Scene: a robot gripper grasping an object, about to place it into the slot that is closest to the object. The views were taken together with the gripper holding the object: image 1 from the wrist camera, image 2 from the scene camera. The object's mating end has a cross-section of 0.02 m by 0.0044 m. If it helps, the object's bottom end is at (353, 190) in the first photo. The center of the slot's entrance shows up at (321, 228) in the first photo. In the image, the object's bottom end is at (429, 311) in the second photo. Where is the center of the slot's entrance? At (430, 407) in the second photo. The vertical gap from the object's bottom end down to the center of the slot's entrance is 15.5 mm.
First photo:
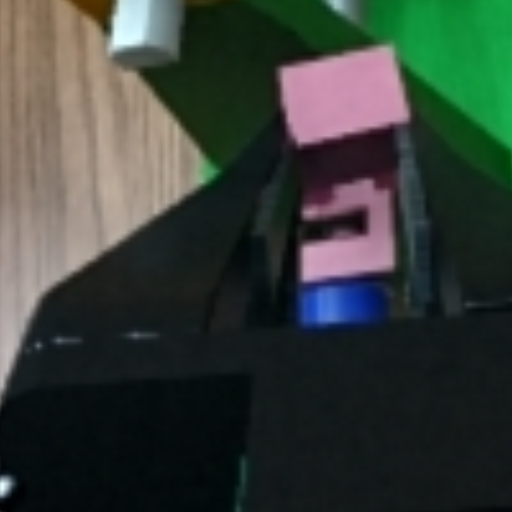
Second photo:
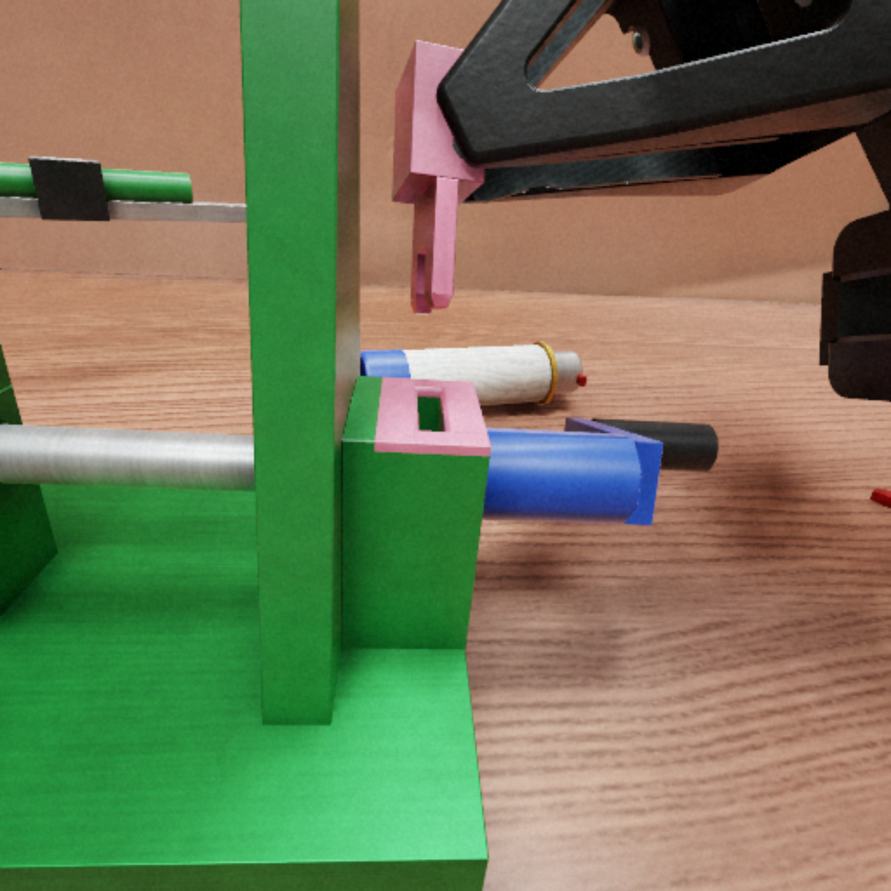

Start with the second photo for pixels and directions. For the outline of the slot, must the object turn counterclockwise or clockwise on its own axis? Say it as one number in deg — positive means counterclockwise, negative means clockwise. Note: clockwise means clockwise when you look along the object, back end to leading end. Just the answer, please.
-11
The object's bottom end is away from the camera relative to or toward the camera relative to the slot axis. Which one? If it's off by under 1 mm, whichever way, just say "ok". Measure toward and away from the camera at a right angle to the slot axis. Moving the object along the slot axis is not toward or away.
Away
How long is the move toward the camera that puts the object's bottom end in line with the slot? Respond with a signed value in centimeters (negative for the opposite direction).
+1.3
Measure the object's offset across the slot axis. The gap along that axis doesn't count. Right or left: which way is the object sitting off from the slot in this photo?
left
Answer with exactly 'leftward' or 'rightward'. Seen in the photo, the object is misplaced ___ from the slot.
leftward
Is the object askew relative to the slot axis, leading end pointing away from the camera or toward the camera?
Toward
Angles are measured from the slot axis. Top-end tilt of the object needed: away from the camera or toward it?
The top end needs tilting 18° toward the camera.
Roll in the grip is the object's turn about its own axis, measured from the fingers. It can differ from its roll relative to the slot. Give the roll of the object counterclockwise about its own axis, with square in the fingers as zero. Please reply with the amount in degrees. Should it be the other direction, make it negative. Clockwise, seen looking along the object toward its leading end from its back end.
+9
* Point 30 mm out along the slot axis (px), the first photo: (263, 181)
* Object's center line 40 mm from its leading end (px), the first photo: (344, 106)
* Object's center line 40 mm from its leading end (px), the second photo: (439, 101)
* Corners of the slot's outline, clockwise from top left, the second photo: (415, 387), (442, 388), (448, 430), (417, 429)
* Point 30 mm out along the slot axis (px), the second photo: (442, 246)
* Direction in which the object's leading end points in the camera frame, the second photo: [-0.05, 0.99, 0.14]
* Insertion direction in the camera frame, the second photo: [-0.08, 0.89, 0.44]
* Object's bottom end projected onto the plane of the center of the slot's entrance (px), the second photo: (424, 383)
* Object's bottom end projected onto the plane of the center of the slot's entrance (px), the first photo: (379, 214)
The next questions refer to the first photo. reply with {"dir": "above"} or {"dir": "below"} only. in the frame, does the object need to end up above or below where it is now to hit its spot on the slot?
{"dir": "below"}
